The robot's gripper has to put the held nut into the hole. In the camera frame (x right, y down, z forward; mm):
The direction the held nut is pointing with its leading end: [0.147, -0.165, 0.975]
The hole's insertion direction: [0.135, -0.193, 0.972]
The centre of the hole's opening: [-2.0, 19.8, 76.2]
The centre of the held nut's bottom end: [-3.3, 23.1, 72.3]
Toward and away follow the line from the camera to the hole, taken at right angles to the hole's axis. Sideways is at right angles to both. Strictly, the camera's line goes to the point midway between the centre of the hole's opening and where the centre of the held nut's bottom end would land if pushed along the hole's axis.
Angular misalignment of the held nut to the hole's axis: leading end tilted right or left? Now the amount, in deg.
Right, 1°

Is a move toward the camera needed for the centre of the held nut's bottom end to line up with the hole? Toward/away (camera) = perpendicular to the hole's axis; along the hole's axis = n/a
Yes

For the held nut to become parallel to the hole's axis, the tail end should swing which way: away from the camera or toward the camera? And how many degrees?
Away, 1°
